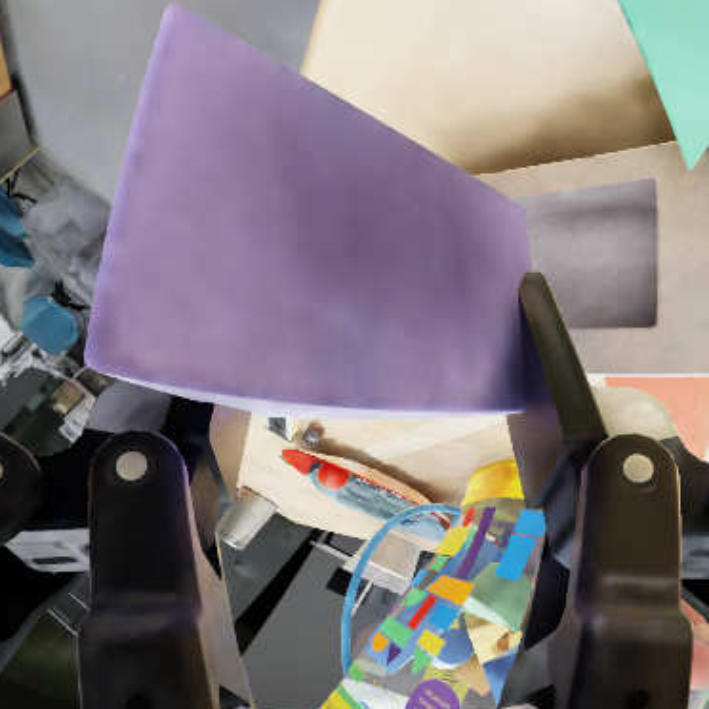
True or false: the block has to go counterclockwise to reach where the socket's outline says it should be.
False.
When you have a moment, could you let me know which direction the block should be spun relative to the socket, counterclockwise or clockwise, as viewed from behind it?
Clockwise
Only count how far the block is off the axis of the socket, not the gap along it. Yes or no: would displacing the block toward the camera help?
Yes
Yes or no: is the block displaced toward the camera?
No
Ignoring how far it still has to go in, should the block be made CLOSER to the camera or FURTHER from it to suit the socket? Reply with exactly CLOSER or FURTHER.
CLOSER
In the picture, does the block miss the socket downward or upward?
It misses downward in the picture.
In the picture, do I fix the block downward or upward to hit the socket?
Fix it upward in the picture.
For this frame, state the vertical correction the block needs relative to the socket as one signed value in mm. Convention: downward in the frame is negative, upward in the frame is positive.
+27.3 mm
